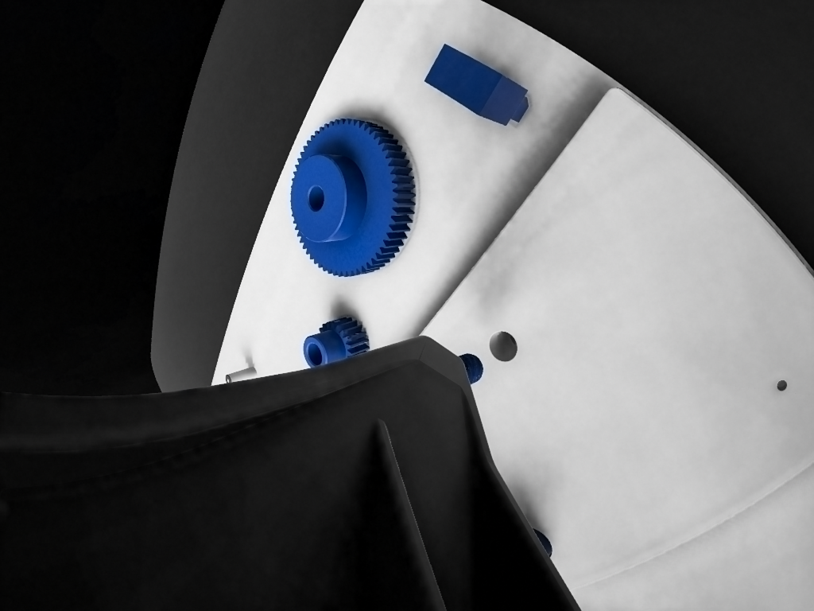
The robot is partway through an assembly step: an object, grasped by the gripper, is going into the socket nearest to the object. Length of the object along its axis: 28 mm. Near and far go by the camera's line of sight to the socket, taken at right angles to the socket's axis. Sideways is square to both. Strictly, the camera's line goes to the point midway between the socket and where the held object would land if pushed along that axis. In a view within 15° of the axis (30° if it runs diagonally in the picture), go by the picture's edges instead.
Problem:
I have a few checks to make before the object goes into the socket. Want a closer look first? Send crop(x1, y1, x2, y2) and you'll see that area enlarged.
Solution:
crop(430, 310, 530, 410)
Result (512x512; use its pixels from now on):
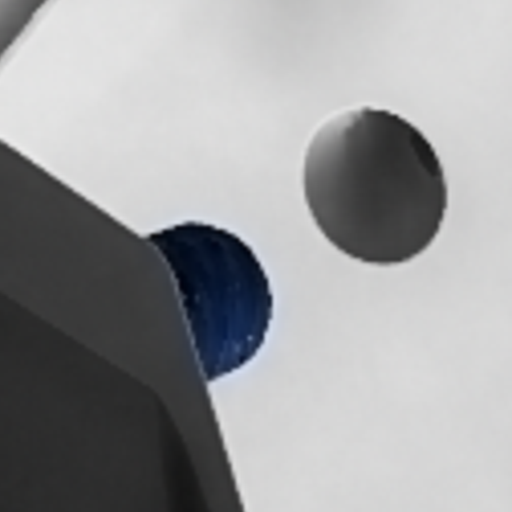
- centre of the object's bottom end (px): (199, 299)
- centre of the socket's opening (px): (372, 187)
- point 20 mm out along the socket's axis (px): (190, 295)
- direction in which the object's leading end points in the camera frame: [0.51, -0.02, 0.86]
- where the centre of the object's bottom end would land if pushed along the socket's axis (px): (333, 219)

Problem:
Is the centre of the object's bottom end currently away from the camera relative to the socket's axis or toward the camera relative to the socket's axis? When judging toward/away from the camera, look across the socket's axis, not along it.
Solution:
away

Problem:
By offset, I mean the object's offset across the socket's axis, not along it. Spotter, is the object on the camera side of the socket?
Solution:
No

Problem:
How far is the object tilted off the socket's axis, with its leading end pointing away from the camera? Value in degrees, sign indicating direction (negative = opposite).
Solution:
13

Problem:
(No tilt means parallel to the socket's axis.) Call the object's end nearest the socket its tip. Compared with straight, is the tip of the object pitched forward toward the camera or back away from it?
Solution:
The tip is pitched back away from the camera.
